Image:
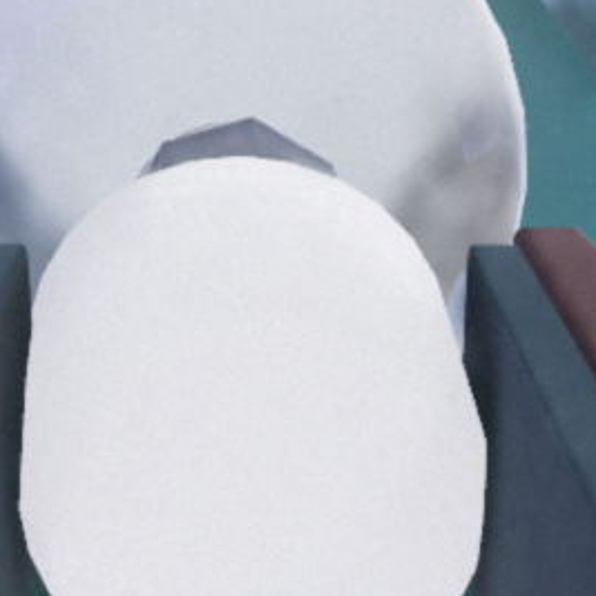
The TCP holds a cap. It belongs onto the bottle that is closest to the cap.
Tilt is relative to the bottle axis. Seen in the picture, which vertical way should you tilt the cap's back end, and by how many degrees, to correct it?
Up, 13°

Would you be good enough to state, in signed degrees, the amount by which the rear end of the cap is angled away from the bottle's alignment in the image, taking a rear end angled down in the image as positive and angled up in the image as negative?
+13°

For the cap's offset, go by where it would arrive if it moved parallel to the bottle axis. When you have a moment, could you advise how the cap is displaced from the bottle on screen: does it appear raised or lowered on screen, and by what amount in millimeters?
Raised, 3.7 mm

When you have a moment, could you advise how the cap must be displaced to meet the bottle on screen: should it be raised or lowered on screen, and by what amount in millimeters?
Lowered, 3.7 mm
